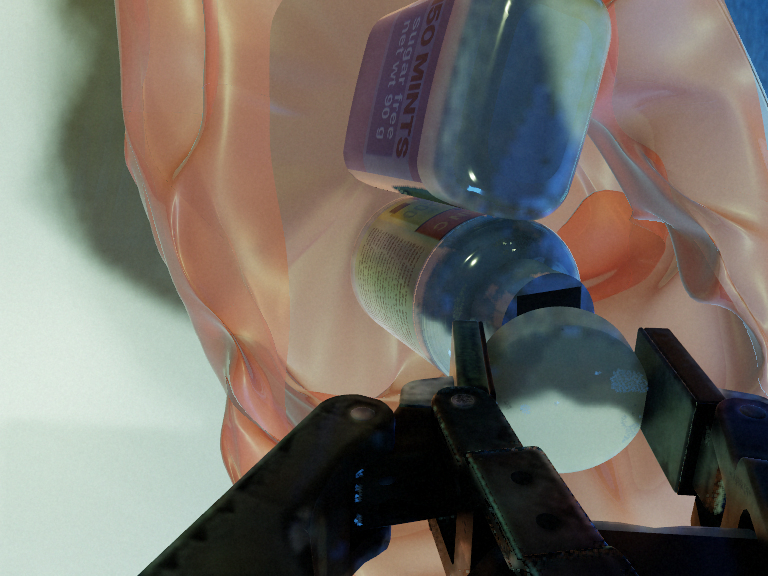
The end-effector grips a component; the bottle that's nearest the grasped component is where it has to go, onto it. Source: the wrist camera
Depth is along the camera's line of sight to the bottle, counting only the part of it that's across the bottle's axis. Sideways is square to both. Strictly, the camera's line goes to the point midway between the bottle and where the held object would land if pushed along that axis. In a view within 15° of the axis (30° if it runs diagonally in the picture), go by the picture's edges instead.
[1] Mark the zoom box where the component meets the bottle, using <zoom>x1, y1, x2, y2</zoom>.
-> <zoom>360, 210, 670, 520</zoom>
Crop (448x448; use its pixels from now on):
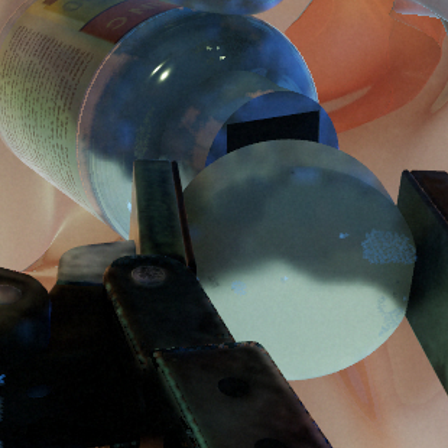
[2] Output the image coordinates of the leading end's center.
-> (280, 245)
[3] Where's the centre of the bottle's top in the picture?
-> (273, 169)
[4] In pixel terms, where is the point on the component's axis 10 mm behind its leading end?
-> (291, 276)
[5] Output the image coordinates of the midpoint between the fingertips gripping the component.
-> (280, 216)
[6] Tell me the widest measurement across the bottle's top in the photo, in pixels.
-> 162
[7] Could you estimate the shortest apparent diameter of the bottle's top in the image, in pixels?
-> 127
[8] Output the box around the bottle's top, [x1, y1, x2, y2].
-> [202, 89, 339, 246]
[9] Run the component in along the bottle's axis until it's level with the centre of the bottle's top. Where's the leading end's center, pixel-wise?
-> (215, 207)
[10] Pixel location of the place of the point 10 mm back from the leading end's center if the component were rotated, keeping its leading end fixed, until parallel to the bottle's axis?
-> (317, 267)
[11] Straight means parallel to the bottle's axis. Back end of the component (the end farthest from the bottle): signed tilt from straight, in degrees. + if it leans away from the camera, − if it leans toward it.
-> -18.7°
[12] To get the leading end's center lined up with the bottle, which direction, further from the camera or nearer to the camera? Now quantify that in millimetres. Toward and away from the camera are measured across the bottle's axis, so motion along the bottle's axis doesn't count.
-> 7.9 mm further
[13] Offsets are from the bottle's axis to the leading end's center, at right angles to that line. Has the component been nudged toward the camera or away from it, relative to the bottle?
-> Toward it
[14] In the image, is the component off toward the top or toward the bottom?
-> Bottom
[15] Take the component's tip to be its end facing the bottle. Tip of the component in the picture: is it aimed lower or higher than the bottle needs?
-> higher
